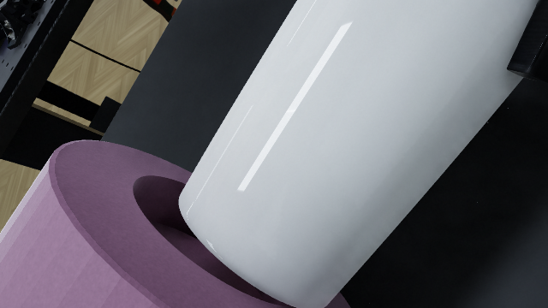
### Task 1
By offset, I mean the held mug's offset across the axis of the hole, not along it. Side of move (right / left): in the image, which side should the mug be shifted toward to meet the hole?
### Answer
Left
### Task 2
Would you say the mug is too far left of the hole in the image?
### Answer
No
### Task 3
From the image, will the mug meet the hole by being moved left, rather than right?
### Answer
Yes
